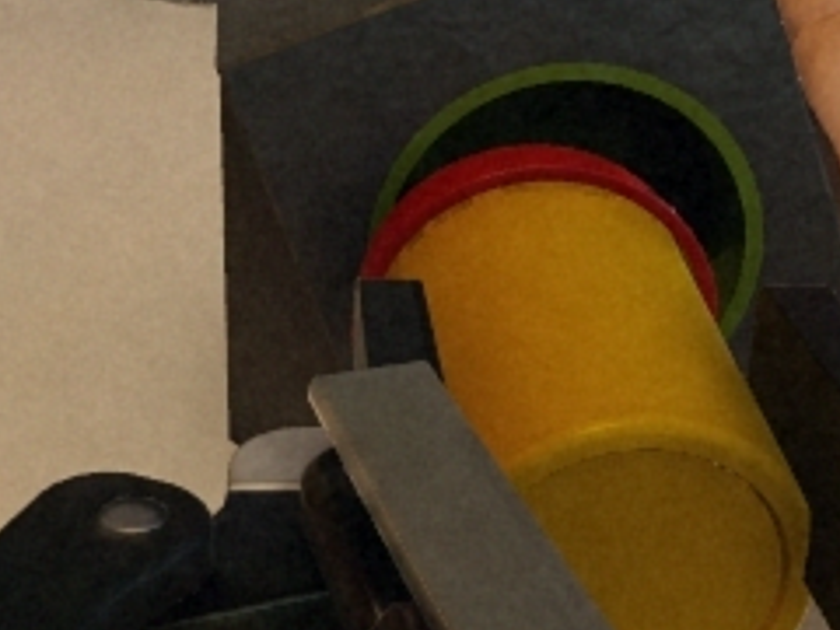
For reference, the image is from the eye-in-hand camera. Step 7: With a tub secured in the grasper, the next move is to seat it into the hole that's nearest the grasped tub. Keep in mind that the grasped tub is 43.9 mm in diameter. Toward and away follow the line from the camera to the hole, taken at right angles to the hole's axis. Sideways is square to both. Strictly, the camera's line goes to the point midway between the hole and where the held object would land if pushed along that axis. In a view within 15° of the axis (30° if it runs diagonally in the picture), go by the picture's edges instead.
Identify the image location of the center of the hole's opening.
(565, 252)
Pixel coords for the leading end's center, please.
(521, 296)
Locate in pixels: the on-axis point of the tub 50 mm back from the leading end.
(612, 541)
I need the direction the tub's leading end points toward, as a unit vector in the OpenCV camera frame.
[-0.03, -0.38, 0.92]
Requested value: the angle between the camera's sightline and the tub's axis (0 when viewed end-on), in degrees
30°
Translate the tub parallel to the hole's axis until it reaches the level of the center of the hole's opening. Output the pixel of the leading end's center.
(519, 289)
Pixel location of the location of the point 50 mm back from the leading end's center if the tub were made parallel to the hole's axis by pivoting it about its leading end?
(607, 514)
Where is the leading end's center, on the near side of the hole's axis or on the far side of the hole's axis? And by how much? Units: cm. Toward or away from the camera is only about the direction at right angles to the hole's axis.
Far side, 0.23 cm
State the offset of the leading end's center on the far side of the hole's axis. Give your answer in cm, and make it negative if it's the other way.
0.23
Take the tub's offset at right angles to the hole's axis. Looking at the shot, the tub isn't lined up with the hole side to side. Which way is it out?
Left
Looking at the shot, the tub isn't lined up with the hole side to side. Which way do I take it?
Right
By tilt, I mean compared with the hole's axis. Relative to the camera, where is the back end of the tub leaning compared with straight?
Away from the camera
